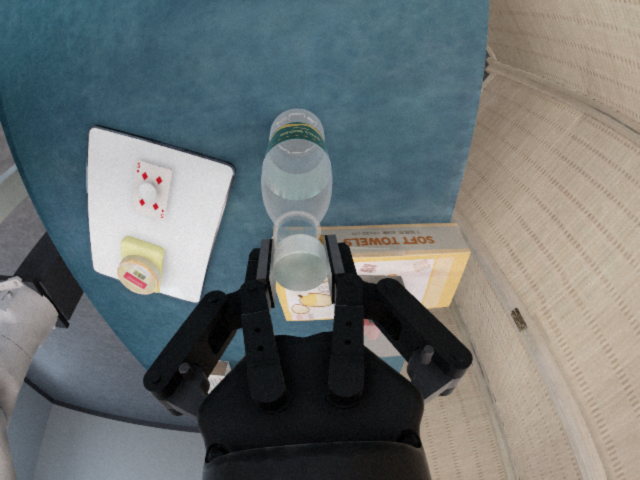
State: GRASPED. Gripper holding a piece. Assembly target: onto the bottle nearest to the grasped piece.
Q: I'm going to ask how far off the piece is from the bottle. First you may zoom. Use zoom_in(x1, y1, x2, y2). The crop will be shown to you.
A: zoom_in(260, 190, 360, 290)
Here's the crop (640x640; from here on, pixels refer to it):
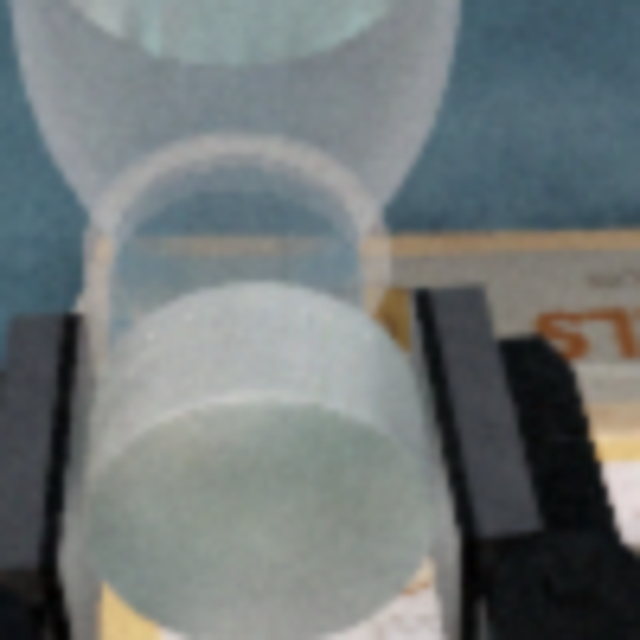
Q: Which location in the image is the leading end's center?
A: [256, 412]
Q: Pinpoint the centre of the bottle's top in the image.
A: [238, 377]
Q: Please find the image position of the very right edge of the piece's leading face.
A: [418, 407]
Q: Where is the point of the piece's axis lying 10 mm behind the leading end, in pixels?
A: [258, 484]
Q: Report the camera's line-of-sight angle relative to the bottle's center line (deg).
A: 41
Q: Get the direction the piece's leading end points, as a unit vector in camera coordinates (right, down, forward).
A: [-0.07, -0.61, 0.79]
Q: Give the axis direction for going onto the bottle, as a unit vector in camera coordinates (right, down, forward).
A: [-0.07, -0.63, 0.77]
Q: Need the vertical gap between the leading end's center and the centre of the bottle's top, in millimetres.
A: 2.9
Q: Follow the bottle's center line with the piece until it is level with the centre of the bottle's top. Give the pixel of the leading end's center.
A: [255, 391]
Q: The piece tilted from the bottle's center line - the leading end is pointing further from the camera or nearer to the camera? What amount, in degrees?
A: 1° further
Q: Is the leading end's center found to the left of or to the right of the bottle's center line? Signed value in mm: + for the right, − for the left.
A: +1.6
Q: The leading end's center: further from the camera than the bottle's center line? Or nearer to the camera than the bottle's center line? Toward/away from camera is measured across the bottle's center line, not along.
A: Further
